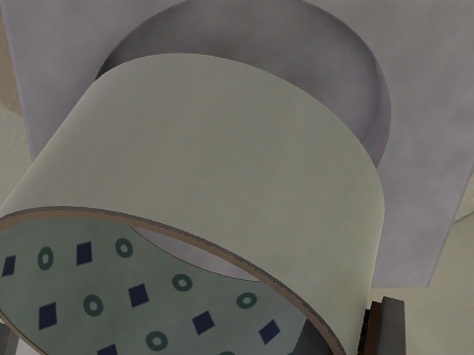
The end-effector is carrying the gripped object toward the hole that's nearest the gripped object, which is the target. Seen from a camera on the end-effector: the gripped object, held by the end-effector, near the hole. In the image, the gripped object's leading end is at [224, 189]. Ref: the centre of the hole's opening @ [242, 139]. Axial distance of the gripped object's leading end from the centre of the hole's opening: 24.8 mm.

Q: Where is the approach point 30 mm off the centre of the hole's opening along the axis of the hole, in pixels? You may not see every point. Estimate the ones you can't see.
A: [251, 209]
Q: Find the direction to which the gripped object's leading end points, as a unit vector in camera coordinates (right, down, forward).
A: [0.26, -0.73, 0.64]
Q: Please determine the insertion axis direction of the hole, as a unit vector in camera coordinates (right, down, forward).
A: [-0.11, -0.66, 0.74]
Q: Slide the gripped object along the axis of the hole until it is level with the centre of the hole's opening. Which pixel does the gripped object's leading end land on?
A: [219, 133]
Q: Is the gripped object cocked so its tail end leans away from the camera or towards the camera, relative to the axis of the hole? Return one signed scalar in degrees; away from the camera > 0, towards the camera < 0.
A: 6
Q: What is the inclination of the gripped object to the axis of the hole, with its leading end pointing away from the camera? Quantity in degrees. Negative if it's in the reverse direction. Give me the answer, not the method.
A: -6
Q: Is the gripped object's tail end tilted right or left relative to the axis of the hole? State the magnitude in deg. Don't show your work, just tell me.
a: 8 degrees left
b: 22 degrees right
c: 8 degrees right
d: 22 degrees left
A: d
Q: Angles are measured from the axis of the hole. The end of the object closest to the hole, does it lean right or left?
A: It leans right.
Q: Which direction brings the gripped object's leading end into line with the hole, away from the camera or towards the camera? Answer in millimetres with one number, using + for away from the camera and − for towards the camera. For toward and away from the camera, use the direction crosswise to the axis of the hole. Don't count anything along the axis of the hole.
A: 3
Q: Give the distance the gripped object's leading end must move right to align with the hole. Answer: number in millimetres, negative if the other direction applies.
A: 6
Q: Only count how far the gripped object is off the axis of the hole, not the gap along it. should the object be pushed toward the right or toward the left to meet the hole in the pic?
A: toward the right
